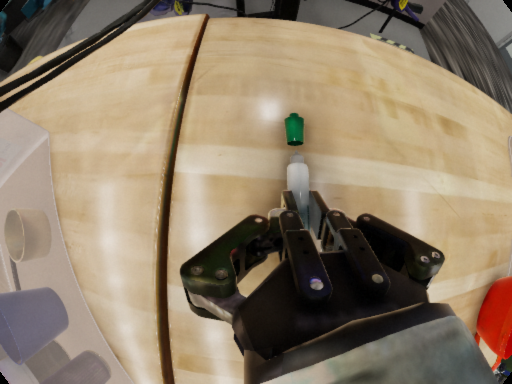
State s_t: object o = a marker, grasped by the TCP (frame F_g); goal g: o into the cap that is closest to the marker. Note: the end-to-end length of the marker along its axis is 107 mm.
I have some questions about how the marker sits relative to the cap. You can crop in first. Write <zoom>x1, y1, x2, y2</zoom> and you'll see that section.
<zoom>260, 120, 360, 220</zoom>
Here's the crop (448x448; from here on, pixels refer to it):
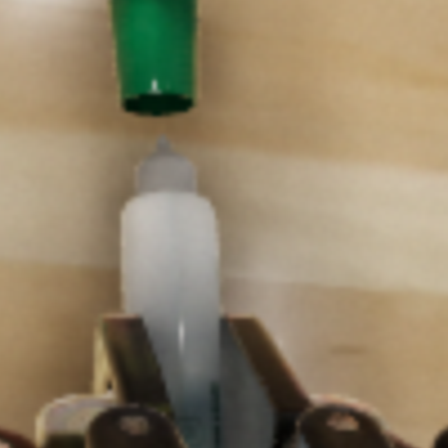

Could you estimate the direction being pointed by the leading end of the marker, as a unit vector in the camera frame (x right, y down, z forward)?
[0.01, -0.96, 0.29]

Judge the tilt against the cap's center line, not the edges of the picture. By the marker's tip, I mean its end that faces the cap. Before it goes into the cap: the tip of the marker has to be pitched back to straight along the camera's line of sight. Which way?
Toward the lens

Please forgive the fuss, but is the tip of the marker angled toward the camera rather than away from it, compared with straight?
No

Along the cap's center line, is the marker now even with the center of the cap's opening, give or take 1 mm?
No

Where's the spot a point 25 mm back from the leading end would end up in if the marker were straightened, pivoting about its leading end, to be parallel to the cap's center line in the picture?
(165, 264)

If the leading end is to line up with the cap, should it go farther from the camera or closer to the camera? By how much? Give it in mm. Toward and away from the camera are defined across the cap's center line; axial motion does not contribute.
Can't tell exactly from this view: somewhere between 11 mm closer and 1 mm farther. I'd look again from closer, or from another side.

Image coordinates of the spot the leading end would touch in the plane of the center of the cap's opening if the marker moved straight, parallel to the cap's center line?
(161, 108)

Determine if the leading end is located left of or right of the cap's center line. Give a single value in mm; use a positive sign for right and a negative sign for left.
1

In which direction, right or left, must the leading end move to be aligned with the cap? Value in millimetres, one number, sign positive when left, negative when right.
1

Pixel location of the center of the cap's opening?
(158, 104)

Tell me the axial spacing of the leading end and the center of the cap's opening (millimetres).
6

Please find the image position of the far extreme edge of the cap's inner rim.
(158, 115)

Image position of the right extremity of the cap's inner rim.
(194, 103)

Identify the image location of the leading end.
(162, 135)

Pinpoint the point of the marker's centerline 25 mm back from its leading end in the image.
(170, 257)
